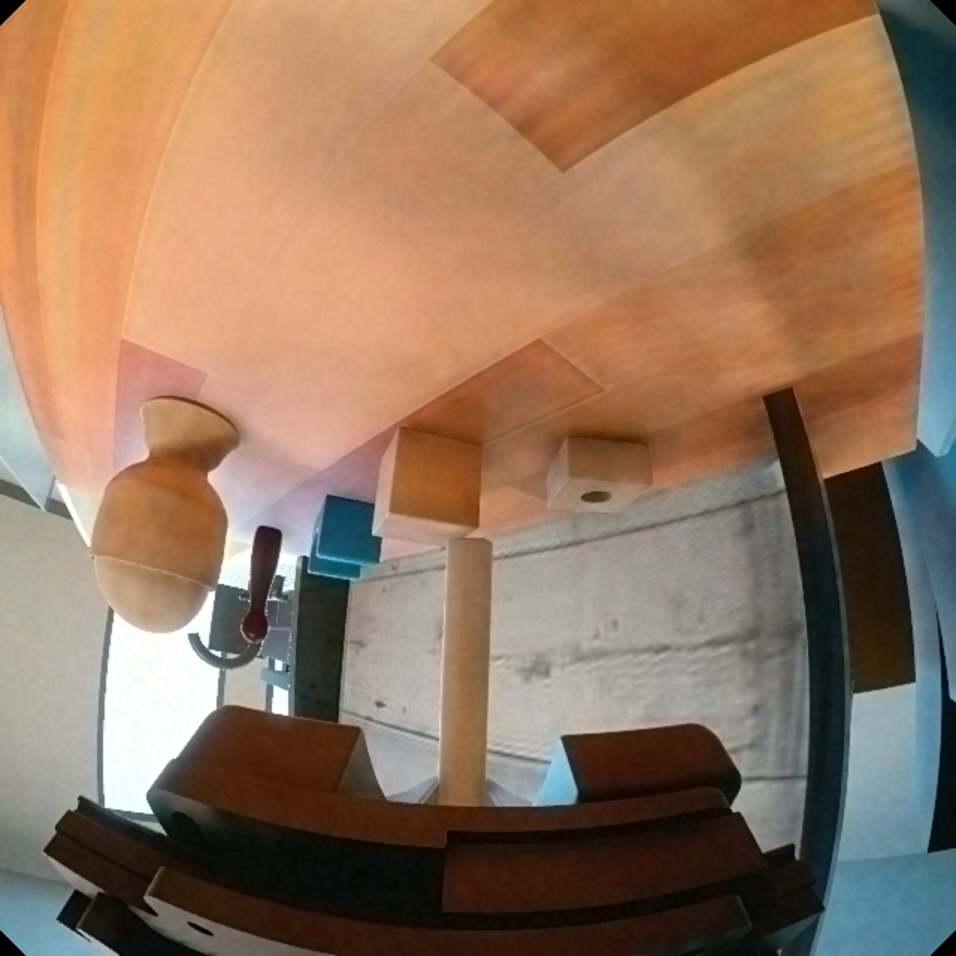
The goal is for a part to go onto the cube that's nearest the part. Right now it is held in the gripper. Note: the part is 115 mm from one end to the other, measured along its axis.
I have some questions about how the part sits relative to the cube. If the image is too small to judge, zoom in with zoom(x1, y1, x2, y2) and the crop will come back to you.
zoom(280, 440, 630, 790)
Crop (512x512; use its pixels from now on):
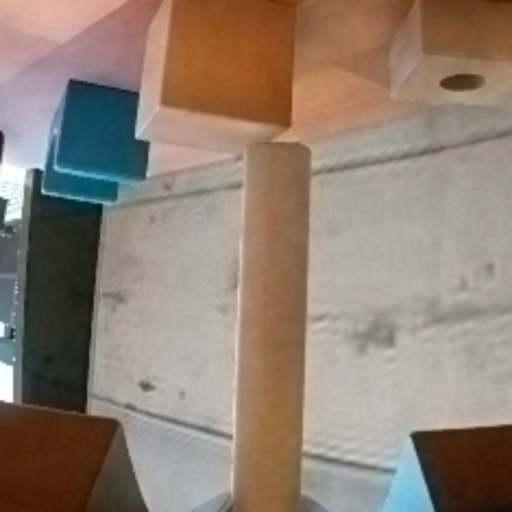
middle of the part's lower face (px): (278, 148)
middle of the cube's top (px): (208, 134)
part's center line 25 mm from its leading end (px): (275, 256)
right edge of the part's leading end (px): (311, 149)
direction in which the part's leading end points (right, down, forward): [0.02, -0.94, 0.34]
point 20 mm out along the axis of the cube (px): (201, 222)
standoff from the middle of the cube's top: 0.9 mm
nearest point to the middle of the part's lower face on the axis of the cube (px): (207, 138)
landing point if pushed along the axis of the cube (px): (278, 144)
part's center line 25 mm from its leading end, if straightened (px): (273, 255)
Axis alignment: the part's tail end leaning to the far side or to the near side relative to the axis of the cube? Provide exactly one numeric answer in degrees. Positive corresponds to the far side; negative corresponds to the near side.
4
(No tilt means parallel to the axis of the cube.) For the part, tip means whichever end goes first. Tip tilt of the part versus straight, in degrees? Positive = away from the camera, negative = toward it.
-4°
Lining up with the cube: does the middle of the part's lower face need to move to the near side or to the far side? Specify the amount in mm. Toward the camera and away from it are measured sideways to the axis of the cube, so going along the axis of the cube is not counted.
near side, 4.2 mm
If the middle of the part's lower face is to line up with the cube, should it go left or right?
left
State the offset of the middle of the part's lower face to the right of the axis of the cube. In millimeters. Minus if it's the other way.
16.2
